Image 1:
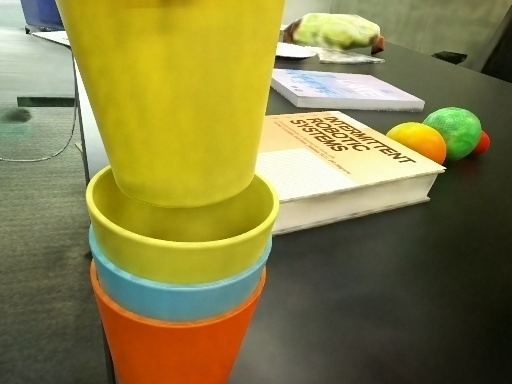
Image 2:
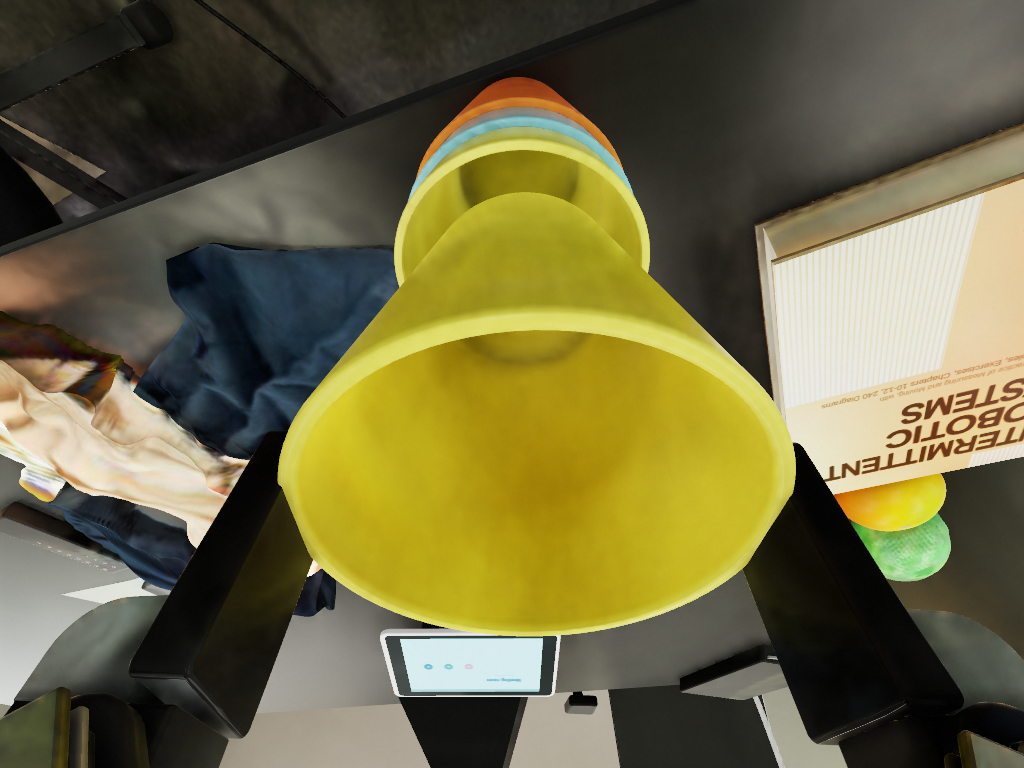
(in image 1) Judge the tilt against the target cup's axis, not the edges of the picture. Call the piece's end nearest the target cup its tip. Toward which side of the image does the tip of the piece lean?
Right
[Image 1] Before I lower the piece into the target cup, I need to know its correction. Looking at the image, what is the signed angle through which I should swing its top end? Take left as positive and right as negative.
-7°
